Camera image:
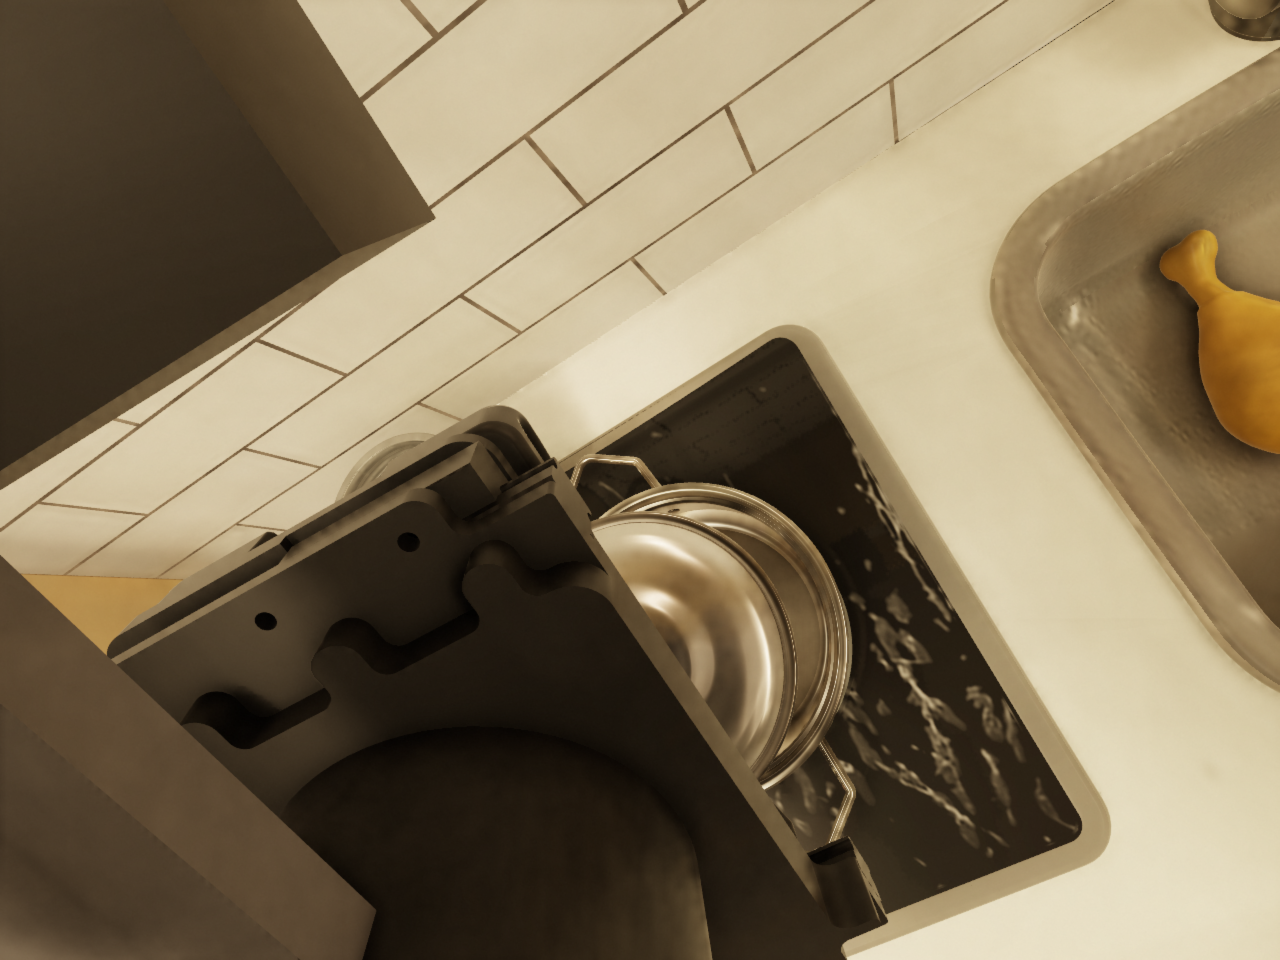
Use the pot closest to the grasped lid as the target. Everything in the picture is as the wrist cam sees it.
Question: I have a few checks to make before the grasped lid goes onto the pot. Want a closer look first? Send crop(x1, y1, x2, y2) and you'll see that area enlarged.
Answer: crop(330, 370, 920, 960)
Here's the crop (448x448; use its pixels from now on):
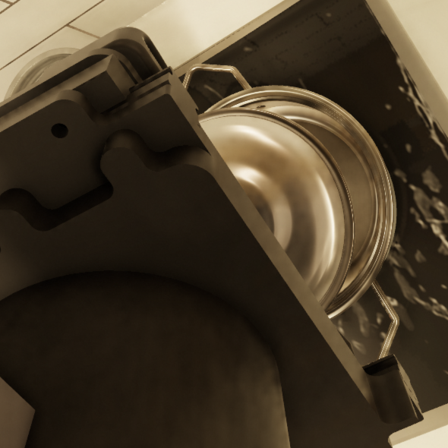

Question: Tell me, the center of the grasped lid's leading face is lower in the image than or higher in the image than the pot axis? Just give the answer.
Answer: lower

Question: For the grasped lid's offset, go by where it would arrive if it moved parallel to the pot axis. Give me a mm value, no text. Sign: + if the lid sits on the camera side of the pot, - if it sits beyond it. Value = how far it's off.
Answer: -9

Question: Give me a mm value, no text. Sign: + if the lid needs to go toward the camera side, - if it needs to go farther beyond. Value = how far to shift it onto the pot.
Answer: 9

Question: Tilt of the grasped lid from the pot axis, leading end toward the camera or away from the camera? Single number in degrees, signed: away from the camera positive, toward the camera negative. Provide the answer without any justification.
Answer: 7

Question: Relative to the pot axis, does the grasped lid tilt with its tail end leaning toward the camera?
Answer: yes

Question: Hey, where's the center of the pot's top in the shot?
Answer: [269, 204]

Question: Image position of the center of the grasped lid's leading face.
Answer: [236, 223]

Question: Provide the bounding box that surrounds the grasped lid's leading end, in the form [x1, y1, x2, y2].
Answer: [128, 108, 354, 348]

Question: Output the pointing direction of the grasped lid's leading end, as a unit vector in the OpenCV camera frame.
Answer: [0.25, 0.17, 0.95]

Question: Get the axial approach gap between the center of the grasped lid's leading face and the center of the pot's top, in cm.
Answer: 1.8

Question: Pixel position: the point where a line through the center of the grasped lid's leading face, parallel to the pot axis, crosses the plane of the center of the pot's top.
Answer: [251, 220]
